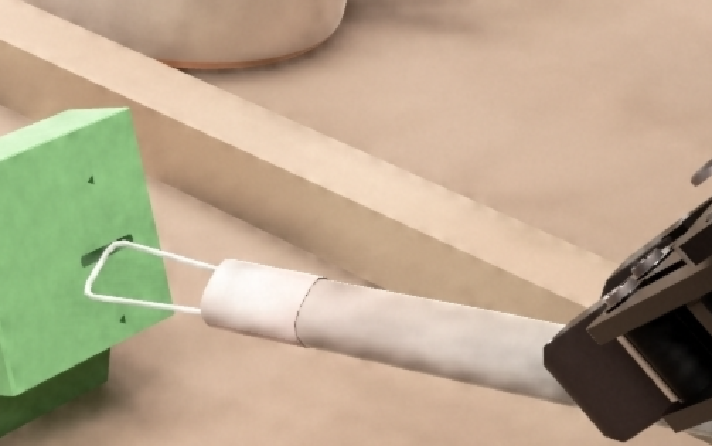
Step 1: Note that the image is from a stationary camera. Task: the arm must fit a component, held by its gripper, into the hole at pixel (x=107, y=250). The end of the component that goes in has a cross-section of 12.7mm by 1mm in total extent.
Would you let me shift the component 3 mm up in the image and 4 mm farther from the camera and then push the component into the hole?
No. Tilt the component's rear end 8° up in the image and 5° closer to the camera, pivoting on its leading end. Twist it 36° clockwise, as seen from its rear end. Then make that move, and slide it straight in.
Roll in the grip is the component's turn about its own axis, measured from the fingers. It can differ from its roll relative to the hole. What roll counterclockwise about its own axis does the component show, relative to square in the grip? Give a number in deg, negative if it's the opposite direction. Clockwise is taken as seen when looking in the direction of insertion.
25
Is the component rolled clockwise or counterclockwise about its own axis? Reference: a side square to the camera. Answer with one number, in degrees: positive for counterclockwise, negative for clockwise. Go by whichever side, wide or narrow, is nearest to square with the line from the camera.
-28
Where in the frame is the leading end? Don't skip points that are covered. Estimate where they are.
(95, 267)
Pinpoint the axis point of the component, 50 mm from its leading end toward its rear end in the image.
(325, 314)
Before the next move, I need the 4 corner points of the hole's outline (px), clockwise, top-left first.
(79, 257), (131, 232), (134, 244), (82, 268)
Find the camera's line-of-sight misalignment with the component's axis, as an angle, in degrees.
50°
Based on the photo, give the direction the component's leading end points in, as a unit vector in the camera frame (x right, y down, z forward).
[-0.79, -0.12, 0.61]
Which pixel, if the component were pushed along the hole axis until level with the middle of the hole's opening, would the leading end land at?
(90, 266)
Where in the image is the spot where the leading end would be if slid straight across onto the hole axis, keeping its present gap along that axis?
(112, 250)
